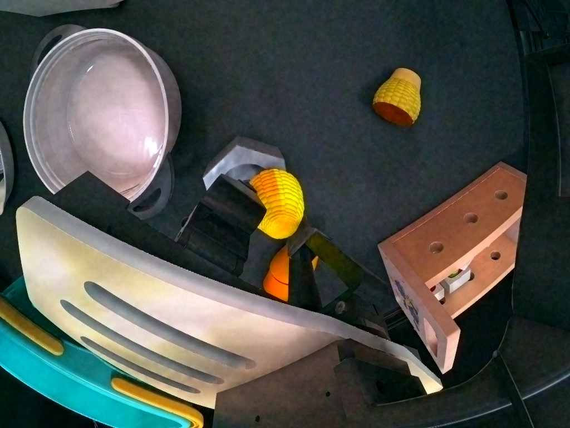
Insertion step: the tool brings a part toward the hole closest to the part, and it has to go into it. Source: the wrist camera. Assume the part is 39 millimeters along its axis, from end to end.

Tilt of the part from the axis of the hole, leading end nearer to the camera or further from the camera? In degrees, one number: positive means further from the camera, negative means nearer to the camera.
-11

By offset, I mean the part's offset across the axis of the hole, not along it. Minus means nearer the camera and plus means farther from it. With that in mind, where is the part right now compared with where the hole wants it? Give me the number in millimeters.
+2.5 mm

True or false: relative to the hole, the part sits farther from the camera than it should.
True
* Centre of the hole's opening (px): (248, 190)
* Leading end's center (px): (272, 191)
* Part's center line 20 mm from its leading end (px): (277, 209)
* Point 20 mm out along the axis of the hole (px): (248, 203)
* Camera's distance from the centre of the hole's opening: 17.0 cm
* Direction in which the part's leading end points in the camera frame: [-0.18, -0.63, 0.75]
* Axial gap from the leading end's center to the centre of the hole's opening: 3.4 mm
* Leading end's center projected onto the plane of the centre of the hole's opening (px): (272, 189)
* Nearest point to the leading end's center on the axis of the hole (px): (248, 192)
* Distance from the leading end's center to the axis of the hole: 16.7 mm
